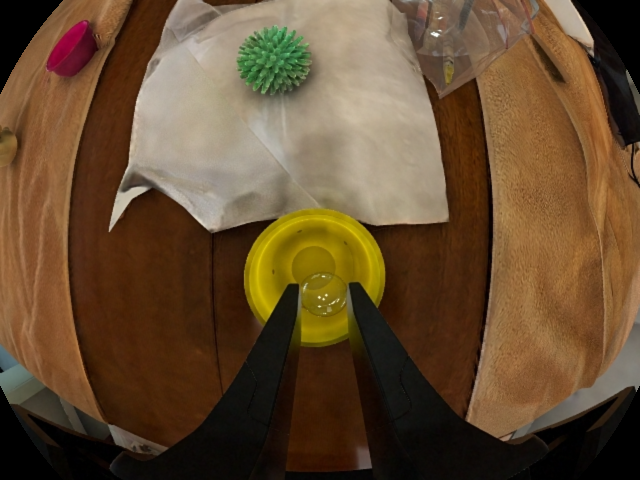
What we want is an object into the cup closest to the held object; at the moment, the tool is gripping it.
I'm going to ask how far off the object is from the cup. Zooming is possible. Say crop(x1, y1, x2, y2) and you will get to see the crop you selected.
crop(190, 200, 470, 480)
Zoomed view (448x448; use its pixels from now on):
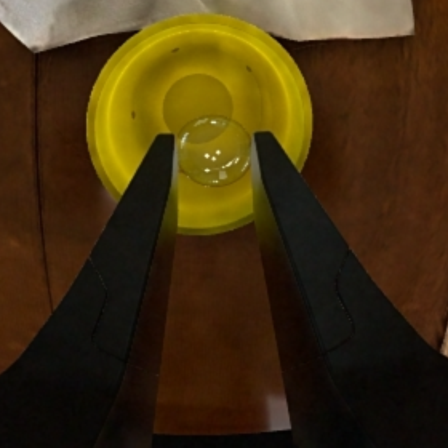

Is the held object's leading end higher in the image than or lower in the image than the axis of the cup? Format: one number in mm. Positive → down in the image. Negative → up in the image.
3

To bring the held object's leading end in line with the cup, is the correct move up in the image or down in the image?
up

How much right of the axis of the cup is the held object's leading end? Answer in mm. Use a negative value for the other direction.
3

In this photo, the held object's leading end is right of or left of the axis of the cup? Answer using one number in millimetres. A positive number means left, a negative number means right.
-3

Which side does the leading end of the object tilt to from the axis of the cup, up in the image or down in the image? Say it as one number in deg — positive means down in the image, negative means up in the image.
-10

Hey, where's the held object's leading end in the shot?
(213, 147)

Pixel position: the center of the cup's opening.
(200, 131)

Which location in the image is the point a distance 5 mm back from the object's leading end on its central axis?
(215, 155)

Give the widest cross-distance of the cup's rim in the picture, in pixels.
211 px

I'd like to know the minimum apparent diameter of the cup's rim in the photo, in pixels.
203 px

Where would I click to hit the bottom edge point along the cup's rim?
(200, 229)

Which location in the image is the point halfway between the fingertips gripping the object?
(209, 145)

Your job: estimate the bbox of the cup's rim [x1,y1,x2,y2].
[95, 23, 304, 227]

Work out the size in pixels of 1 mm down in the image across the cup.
3.9

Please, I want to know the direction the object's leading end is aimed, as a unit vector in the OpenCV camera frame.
[-0.07, -0.21, 0.98]

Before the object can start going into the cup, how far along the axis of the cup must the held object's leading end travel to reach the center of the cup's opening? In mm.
Can't tell exactly when looking along the axis: probably 0 to 9 mm. A side view would help.

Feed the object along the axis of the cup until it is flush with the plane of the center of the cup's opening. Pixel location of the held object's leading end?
(212, 143)

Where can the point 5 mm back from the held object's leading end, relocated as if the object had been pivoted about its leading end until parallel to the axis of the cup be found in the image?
(214, 152)

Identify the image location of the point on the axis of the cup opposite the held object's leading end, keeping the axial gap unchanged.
(200, 134)

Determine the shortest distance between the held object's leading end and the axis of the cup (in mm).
4 mm
